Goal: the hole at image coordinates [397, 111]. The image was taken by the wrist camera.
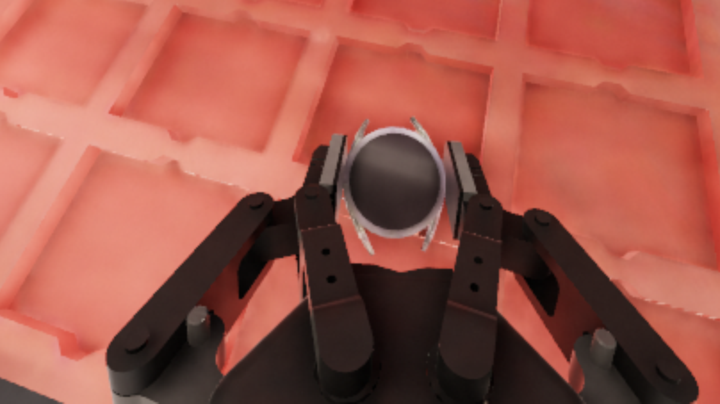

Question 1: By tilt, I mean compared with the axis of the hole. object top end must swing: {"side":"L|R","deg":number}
{"side":"L","deg":5.6}

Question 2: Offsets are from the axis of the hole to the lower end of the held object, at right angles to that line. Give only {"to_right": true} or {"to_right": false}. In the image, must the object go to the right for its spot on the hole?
{"to_right": true}

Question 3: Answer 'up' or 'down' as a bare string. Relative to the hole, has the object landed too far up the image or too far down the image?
down
